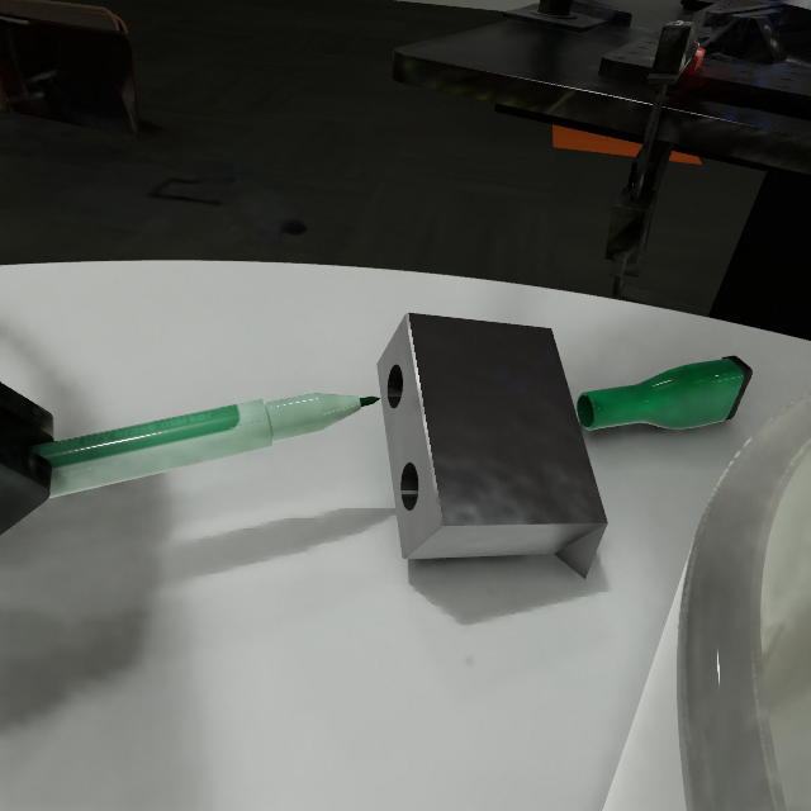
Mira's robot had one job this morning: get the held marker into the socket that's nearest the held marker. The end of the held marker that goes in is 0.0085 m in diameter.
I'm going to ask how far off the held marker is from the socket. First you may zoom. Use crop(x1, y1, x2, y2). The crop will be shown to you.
crop(200, 310, 450, 560)
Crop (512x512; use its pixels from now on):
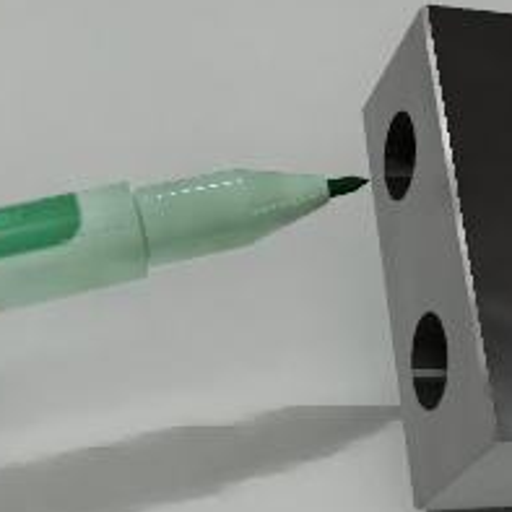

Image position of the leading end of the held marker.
(371, 179)

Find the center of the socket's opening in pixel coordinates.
(399, 155)

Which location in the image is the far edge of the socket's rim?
(384, 155)

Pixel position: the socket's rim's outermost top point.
(402, 110)

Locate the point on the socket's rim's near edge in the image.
(415, 156)

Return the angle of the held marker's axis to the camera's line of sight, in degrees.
75°

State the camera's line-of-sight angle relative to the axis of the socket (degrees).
70°

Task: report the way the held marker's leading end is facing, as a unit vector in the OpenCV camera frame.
[0.93, -0.21, 0.29]

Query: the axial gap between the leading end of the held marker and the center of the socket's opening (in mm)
4.4 mm

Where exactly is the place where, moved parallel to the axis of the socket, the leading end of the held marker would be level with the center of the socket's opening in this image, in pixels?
(409, 182)

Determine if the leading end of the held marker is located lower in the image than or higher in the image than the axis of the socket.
Lower

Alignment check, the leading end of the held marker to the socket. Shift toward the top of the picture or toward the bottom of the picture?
Up

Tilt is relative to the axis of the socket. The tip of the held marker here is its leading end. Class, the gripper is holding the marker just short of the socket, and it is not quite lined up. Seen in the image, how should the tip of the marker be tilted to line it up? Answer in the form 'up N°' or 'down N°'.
down 15°

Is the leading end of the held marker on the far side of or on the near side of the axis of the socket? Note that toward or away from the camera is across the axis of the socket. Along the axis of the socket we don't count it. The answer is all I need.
Near side
